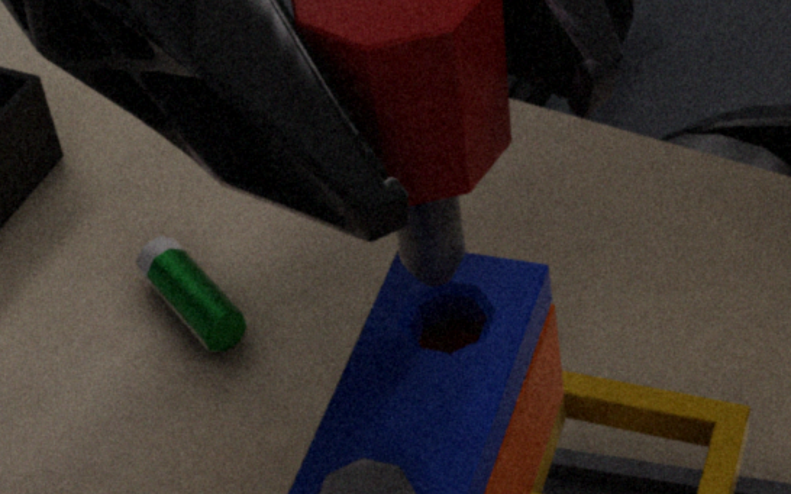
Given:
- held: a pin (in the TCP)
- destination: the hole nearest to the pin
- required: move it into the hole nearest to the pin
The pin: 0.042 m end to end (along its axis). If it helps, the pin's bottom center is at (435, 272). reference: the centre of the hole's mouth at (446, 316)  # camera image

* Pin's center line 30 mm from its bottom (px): (405, 74)
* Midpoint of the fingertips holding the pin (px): (497, 157)
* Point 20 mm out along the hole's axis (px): (421, 192)
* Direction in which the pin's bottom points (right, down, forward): [0.20, 0.59, 0.78]
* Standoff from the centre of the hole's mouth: 7.7 mm
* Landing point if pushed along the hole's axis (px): (444, 317)
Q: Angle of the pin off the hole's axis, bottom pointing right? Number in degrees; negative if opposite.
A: -2
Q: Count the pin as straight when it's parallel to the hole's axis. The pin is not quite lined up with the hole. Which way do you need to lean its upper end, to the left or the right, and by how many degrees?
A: To the left, 2°
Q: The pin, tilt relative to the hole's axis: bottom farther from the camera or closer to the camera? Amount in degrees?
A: Farther, 5 degrees
